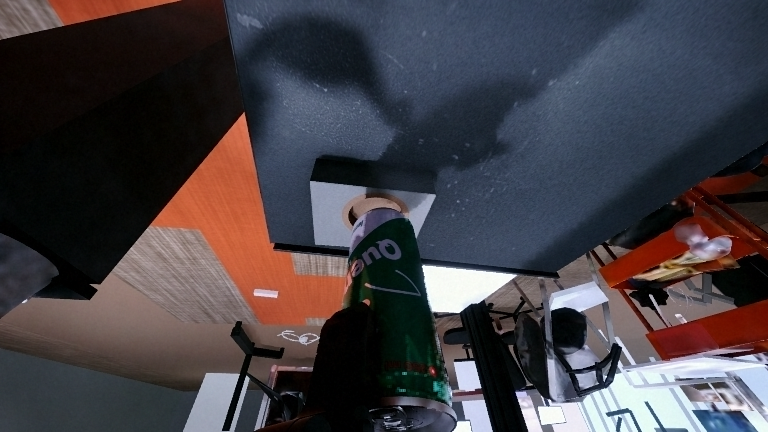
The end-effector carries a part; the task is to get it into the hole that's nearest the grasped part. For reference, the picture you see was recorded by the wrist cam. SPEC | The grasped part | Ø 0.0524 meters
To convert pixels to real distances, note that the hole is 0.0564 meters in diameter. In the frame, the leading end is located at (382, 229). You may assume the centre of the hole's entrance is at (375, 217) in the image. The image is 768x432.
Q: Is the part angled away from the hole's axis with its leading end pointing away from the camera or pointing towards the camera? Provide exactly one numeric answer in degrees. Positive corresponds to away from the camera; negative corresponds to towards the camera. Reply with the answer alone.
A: 15
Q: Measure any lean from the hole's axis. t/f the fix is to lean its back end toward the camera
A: false
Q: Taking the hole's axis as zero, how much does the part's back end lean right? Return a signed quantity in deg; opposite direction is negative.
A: 0
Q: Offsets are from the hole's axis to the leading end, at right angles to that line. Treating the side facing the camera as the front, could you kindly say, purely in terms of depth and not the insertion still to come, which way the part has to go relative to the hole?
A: Toward the back
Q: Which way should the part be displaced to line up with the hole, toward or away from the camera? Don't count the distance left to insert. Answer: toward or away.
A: away
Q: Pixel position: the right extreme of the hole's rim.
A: (402, 216)
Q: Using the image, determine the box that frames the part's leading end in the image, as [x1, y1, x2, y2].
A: [355, 206, 409, 249]
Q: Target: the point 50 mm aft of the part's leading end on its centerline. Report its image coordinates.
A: (384, 273)
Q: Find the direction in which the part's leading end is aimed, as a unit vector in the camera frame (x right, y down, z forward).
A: [-0.03, -0.55, 0.83]
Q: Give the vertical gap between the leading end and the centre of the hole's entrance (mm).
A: 33.2 mm
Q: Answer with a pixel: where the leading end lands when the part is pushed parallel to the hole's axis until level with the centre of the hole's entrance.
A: (381, 202)
